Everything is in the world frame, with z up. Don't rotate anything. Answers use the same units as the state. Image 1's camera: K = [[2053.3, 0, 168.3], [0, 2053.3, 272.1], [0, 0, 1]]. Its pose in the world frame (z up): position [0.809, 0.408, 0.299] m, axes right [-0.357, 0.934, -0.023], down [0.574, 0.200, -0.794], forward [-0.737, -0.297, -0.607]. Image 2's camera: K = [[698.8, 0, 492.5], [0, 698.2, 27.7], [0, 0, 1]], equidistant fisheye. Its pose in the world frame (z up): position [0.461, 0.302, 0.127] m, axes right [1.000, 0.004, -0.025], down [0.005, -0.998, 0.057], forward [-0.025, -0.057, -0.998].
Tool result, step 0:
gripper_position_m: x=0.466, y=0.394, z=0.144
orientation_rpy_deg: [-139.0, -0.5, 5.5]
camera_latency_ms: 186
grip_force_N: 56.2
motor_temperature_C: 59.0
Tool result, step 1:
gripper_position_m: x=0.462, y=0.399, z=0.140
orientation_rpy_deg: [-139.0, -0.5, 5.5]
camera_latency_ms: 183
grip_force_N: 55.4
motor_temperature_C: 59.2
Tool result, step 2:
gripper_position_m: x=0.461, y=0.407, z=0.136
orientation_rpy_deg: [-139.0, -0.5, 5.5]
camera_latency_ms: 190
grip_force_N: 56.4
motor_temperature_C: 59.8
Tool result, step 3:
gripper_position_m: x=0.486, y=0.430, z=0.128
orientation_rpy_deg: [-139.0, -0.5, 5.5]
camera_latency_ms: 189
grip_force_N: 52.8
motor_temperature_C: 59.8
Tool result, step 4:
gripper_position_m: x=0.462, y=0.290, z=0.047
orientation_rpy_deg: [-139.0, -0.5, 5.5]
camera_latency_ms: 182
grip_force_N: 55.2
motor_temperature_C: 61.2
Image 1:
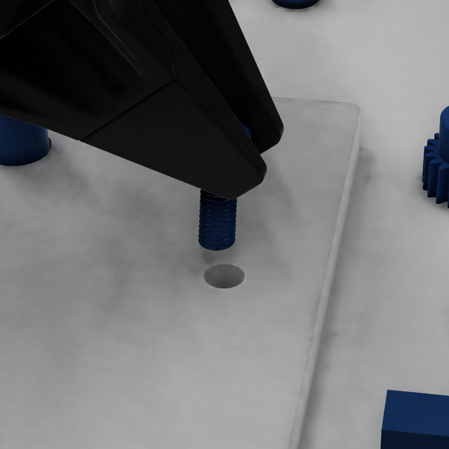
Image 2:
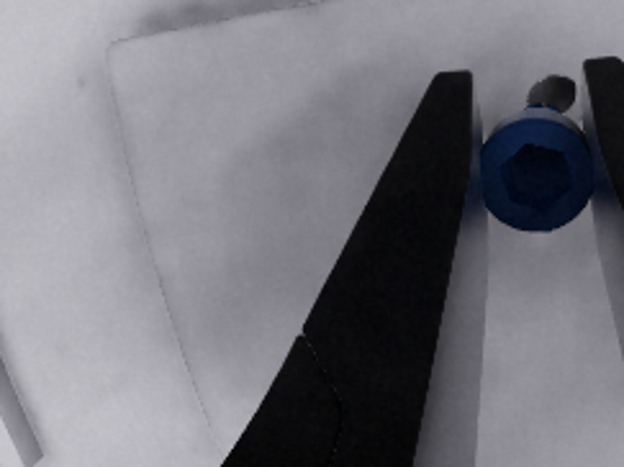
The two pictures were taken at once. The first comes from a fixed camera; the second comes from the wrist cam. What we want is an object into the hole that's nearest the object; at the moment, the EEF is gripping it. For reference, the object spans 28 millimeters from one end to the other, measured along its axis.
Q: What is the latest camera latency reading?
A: 182 ms
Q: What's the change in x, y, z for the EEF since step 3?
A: x=-0.024, y=-0.140, z=-0.081
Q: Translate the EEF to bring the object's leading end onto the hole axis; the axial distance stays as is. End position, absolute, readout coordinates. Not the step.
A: x=0.465, y=0.293, z=0.047
